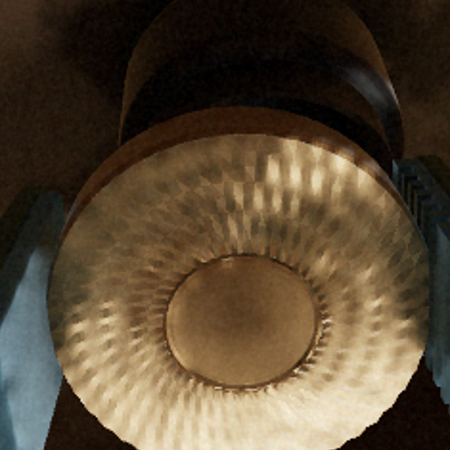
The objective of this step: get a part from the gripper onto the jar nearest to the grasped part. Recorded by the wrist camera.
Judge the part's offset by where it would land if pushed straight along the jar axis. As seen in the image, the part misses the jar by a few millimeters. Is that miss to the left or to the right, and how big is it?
To the left, 6.0 mm
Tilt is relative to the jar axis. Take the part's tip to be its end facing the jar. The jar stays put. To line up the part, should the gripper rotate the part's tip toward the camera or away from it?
Rotate the tip 17.0° toward the camera.
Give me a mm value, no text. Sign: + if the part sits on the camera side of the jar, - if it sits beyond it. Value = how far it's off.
4.2
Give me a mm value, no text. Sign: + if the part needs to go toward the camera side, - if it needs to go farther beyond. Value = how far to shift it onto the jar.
-4.2
